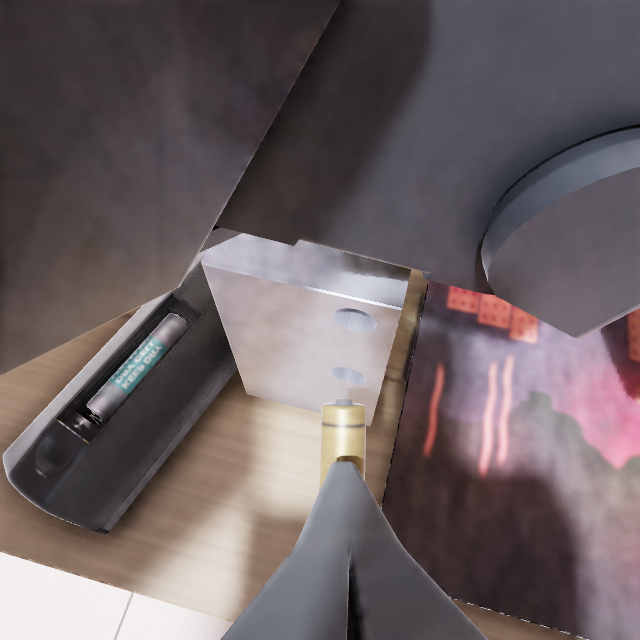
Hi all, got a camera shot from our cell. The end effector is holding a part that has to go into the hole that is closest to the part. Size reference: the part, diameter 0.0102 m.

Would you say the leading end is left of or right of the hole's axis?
right

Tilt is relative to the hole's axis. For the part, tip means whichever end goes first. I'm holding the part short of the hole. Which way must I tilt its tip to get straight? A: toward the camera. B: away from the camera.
B

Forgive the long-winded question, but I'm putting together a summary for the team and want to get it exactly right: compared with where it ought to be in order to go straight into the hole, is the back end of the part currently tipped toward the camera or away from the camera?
Away

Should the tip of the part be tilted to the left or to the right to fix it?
The tip should be tilted to the right.

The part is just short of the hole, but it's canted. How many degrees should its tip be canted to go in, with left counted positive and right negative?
-13.8°

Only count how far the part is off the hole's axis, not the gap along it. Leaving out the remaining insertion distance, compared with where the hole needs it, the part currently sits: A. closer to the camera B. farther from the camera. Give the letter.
B

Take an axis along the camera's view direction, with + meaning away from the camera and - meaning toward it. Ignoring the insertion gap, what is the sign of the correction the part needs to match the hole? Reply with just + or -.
-

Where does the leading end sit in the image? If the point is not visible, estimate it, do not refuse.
(343, 399)

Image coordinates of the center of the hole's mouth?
(354, 320)

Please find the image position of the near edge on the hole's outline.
(357, 309)

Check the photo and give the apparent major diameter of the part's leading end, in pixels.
44 px

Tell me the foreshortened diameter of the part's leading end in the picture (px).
4 px

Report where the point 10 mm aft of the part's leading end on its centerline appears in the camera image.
(342, 443)

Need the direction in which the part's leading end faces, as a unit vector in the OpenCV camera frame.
[0.03, -1.00, 0.07]

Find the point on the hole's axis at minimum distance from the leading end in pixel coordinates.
(334, 394)

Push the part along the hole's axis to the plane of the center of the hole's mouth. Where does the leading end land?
(363, 325)
